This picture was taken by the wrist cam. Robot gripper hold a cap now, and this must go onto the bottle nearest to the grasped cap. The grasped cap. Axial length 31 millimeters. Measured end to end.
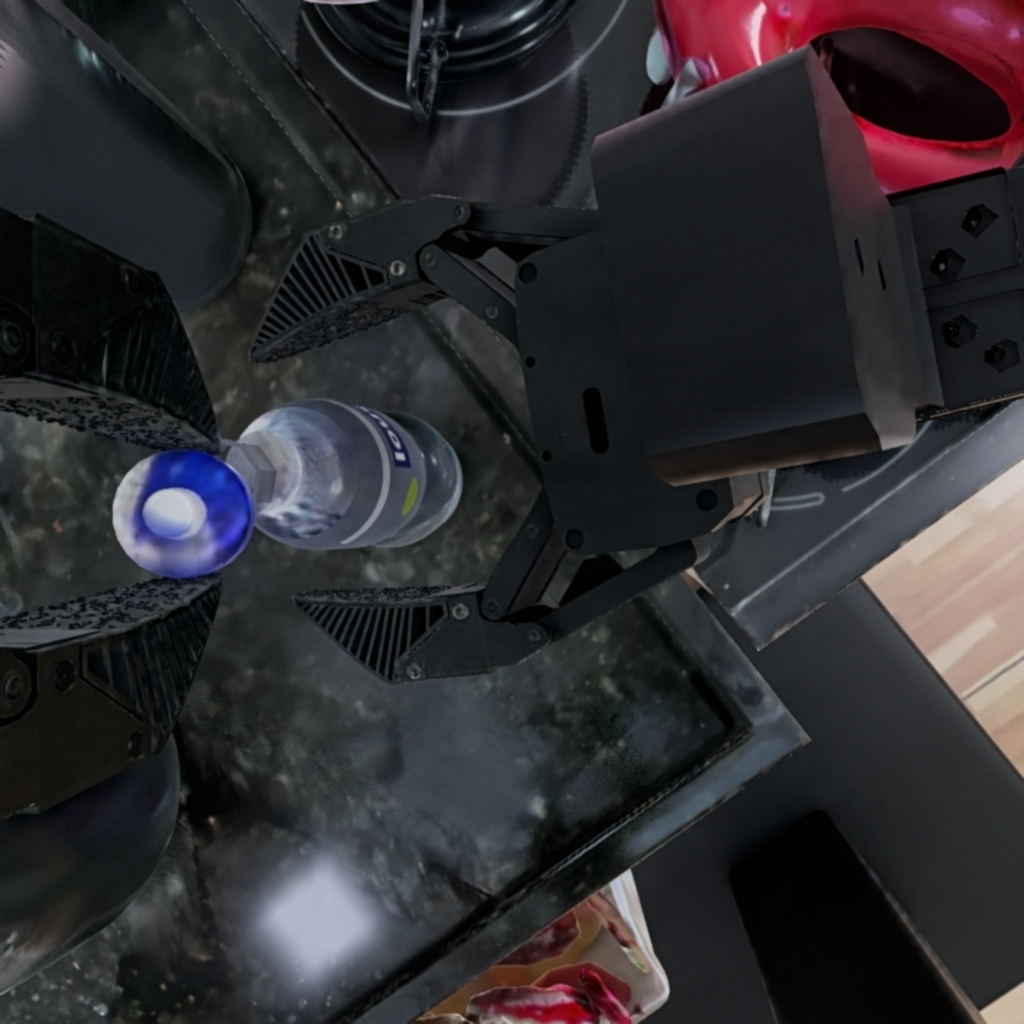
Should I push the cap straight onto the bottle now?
No. Swing the cap's tail end 18° away from the camera, pivoting on its leading end. Shift the cap 9.1 mm up in the image and 8.1 mm away from the camera. Then slide it straight on.
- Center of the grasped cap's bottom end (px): (192, 514)
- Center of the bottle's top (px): (220, 479)
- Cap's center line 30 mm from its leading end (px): (168, 513)
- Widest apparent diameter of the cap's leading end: 129 px
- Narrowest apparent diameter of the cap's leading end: 121 px
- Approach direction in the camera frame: [0.10, -0.02, 0.99]
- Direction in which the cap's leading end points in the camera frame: [-0.21, 0.01, 0.98]
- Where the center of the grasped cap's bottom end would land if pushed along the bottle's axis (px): (248, 511)
